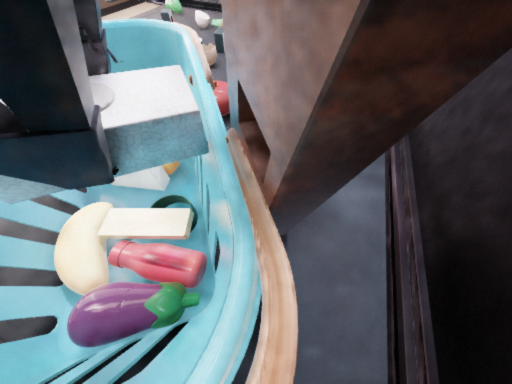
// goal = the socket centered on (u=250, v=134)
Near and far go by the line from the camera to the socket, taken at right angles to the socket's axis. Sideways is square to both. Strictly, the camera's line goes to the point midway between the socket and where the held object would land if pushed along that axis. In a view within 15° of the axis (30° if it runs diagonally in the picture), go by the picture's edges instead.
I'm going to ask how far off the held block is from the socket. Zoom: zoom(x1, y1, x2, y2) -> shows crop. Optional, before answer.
zoom(100, 0, 340, 240)
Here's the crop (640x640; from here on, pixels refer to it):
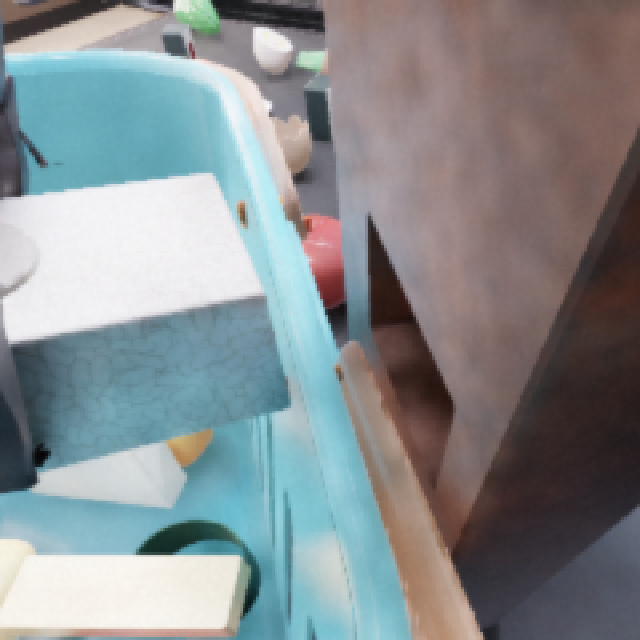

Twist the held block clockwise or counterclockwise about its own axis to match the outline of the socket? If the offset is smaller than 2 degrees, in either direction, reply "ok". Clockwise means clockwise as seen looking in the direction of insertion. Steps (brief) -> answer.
Across its leading end, its midline runs from (236, 224) to (267, 345)
Matched to the socket, that would run from (239, 230) to (265, 340)
So it's rolled about 7° counterclockwise
Answer: clockwise

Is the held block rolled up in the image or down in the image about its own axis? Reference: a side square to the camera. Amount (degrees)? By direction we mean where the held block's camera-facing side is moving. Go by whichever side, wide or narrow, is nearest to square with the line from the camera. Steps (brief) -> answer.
Across its leading end, its midline runs from (236, 224) to (267, 345)
Square to the camera, that would run from (231, 216) to (273, 358)
So it's rolled about 33° down in the image
Answer: down, 33 degrees

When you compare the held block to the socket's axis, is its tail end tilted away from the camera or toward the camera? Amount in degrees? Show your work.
If it were straight, the held block would be seen about 90° from end-on
It's seen about 86° from end-on
Its tail end leans 90 - 86 = 4° toward the camera, so its leading end points away from the camera
Answer: toward, 4 degrees

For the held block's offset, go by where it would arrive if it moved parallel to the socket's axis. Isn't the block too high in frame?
Yes

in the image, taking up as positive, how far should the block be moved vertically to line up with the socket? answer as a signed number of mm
-13.0 mm

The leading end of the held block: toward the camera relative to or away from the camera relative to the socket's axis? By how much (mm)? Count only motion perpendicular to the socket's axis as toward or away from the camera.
away, 18.7 mm

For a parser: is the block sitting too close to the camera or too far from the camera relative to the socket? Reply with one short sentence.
It is too far from the camera.

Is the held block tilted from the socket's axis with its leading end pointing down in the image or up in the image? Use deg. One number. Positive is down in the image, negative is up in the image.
-1

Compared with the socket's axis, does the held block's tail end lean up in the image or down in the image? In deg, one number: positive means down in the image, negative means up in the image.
1
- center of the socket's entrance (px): (402, 358)
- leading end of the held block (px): (253, 292)
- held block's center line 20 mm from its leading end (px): (119, 318)
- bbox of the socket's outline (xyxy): [366, 207, 455, 493]
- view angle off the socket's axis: 76 degrees
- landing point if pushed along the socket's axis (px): (359, 273)
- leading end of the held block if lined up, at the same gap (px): (280, 385)
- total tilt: 5 degrees
